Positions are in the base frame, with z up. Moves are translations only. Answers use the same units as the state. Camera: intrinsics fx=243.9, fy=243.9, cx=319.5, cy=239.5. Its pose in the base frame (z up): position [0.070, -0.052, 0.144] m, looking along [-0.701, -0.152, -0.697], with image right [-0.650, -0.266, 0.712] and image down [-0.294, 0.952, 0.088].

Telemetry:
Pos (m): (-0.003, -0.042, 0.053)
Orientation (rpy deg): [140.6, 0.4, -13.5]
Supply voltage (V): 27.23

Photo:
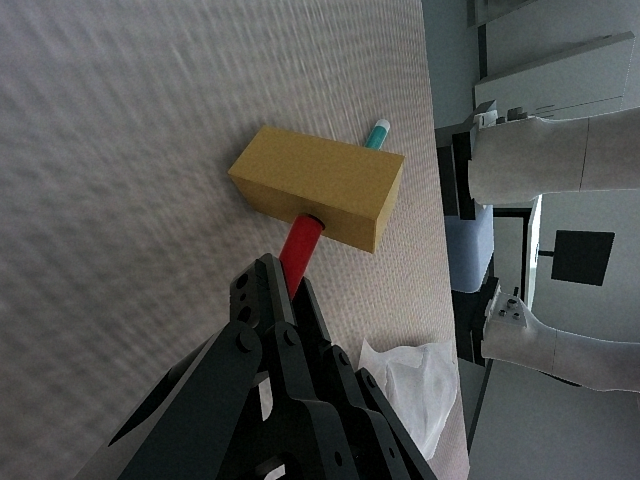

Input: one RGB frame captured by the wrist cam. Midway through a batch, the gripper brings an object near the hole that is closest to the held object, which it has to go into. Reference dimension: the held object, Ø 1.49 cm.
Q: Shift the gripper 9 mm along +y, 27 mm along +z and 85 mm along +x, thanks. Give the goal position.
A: (0.082, -0.033, 0.080)
